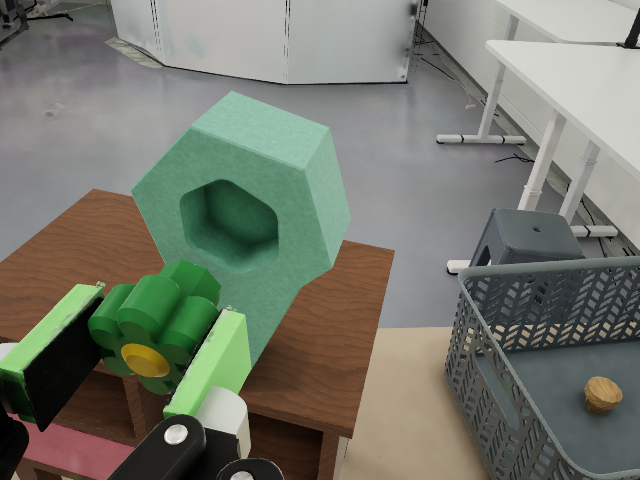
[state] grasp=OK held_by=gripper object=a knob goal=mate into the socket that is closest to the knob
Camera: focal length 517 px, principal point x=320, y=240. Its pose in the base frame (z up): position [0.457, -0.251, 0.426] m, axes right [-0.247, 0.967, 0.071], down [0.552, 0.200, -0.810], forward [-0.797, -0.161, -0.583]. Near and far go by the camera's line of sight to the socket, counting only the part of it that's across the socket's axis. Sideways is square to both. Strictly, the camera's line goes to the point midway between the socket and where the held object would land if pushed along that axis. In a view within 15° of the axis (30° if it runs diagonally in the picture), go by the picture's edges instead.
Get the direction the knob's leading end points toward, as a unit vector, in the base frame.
[-0.99, -0.01, 0.10]
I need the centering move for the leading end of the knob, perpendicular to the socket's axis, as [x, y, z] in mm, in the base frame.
[0.0, 0.4, 1.9]
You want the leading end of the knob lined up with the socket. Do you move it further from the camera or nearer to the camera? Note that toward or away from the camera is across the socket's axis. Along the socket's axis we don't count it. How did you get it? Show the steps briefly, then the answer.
Leading end at x=192, y=283, socket at x=229, y=229
Gap along the axis ≈ 30.9 mm
Pushed straight in, it lands at x=228, y=233
Its miss has a component of 3.6 px further from the camera
Scale that way ≈ 1.98 px/mm
Offset = 3.6 / 1.98 = 1.8 mm
Answer: Nearer
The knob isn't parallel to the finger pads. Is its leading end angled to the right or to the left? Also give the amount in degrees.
0°
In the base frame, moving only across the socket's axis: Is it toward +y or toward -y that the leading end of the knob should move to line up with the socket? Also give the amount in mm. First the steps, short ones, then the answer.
Move to the right ≈ -0.5 mm, along [0.00, 0.87, -0.50]
Move further from the camera ≈ -1.8 mm, along [0.00, -0.50, -0.87]
y: -0.5 × 0.87 + -1.8 × -0.5 = 0.5 mm
Answer: +y, 0.5 mm
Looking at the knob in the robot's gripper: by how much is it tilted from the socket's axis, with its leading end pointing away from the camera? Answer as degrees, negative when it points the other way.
-5
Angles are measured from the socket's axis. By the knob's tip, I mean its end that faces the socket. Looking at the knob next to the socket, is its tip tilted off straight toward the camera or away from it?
Its tip is tilted off toward the camera.
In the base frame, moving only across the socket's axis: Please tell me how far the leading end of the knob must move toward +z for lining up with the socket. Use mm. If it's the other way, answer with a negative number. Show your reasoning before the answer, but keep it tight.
Move to the right ≈ -0.5 mm, along [0.00, 0.87, -0.50]
Move further from the camera ≈ -1.8 mm, along [0.00, -0.50, -0.87]
z: -0.5 × -0.5 + -1.8 × -0.87 = 1.8 mm
Answer: 1.8
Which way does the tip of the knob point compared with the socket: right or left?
Left
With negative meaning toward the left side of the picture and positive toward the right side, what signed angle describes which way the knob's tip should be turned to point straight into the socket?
+3°
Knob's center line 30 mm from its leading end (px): x=148, y=355
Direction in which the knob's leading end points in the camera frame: [0.24, -0.63, 0.74]
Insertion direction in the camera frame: [0.25, -0.55, 0.80]
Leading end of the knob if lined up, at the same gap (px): x=193, y=279
